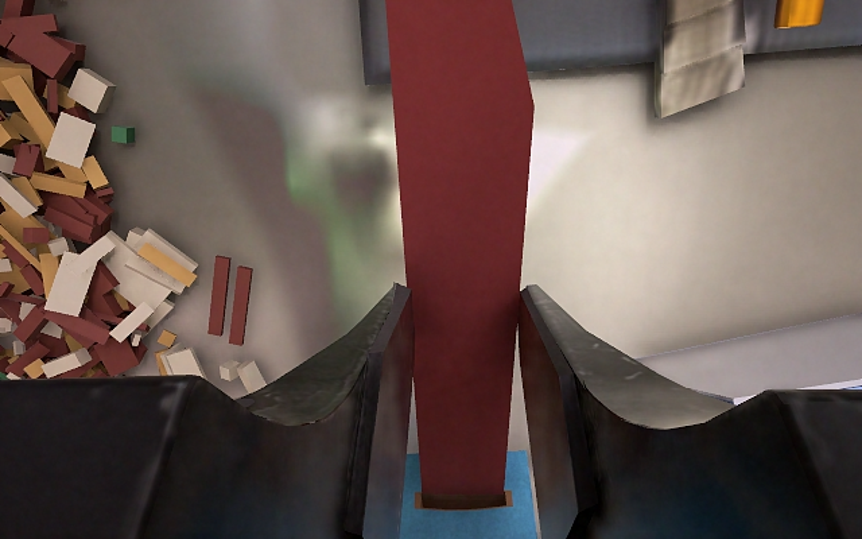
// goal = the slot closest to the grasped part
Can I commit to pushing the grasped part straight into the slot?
Not yet. Tilt the grasped part's rear end 7 degrees toward the viewer, pivoting on its leading end. Shift the grasped part 0.21 cm toward the viewer. Then push it straight in.

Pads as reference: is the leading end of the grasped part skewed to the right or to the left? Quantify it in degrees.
0 degrees
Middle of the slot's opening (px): [463, 500]
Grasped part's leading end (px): [462, 489]
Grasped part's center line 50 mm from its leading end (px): [461, 386]
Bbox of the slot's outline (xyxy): [420, 491, 506, 509]
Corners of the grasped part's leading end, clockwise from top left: [422, 483], [503, 484], [503, 494], [421, 494]
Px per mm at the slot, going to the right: 2.9
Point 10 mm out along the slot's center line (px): [462, 486]
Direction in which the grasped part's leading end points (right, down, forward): [0.04, 0.81, 0.59]
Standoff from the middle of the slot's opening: 0.42 cm
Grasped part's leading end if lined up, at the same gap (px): [462, 495]
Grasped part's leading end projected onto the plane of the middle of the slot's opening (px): [462, 494]
